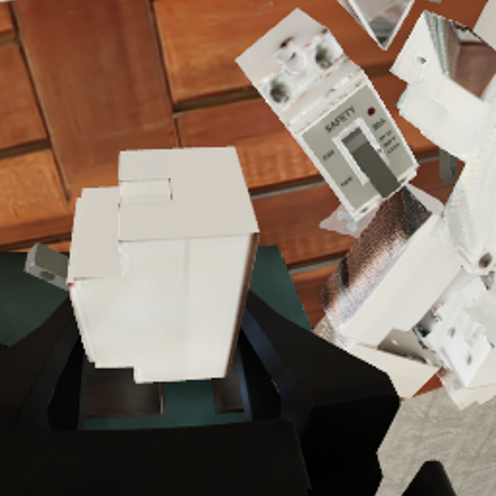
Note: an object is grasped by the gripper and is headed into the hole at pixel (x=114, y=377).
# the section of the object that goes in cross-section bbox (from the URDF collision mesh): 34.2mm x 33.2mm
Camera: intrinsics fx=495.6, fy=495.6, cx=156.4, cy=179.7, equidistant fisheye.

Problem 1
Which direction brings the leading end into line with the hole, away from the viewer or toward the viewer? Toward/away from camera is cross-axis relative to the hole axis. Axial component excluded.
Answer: Toward

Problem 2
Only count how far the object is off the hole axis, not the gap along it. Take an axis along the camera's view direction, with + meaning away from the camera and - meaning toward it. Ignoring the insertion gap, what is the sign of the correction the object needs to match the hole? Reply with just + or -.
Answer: -

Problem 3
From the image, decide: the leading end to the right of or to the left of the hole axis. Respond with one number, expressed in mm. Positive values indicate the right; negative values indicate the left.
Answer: 24.3

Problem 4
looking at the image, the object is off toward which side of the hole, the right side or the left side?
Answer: the right side

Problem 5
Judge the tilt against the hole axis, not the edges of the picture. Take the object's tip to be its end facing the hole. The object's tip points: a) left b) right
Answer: b

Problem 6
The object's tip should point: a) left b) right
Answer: a

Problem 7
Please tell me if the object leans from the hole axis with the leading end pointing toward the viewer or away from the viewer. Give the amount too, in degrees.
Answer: Away, 16 deg

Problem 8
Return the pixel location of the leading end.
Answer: (178, 341)

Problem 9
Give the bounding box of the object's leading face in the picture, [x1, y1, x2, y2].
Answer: [134, 301, 228, 384]

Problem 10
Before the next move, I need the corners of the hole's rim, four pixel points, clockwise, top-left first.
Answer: (73, 344), (158, 343), (162, 413), (65, 414)

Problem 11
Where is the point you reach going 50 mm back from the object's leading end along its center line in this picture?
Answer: (180, 259)

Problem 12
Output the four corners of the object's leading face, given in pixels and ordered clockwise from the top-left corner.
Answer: (134, 305), (217, 301), (228, 378), (135, 384)

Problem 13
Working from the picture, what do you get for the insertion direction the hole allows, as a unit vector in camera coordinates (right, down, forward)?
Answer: [0.01, 0.89, 0.45]

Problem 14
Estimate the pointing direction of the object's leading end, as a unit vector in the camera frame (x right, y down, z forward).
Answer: [0.03, 0.74, 0.68]

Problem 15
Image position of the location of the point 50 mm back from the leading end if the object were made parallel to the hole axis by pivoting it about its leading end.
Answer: (181, 229)
